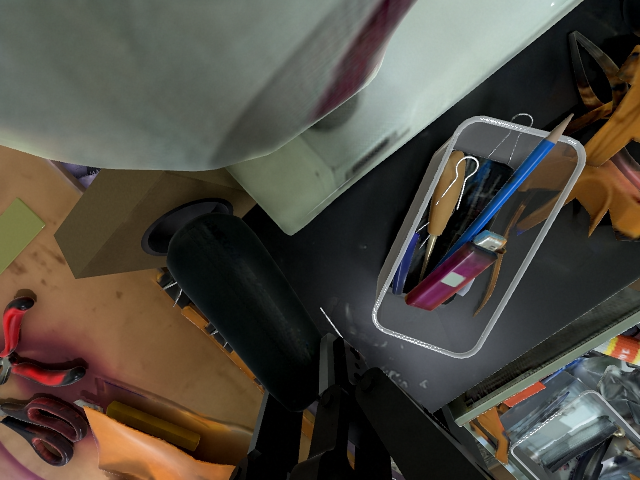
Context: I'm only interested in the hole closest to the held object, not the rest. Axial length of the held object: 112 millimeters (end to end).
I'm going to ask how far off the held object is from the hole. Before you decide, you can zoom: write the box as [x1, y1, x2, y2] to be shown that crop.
[120, 120, 420, 420]
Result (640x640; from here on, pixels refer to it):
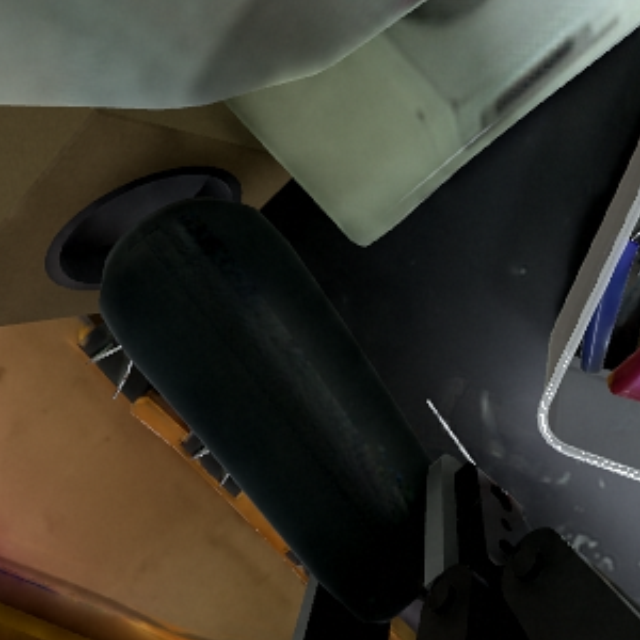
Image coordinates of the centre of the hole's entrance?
(153, 231)
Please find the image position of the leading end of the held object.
(174, 246)
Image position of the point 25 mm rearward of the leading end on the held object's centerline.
(220, 309)
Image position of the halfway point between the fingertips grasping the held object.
(405, 552)
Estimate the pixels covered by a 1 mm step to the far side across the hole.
1.6
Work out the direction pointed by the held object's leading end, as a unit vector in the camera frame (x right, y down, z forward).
[-0.65, -0.70, 0.29]
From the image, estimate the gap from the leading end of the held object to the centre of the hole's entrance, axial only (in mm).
11.4
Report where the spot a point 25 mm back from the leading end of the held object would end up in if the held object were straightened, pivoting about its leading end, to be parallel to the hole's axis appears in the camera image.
(218, 315)
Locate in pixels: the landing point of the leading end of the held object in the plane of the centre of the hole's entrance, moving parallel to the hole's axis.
(154, 216)
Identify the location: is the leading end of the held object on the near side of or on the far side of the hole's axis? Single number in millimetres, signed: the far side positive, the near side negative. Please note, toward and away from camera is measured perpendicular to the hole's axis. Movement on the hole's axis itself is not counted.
-8.0
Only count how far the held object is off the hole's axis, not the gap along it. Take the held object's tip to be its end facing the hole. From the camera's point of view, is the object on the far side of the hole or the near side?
The near side
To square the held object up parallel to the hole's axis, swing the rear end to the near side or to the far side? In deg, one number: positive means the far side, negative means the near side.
7.5
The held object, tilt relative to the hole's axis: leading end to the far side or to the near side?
far side
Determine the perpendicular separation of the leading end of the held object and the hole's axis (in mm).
8.5
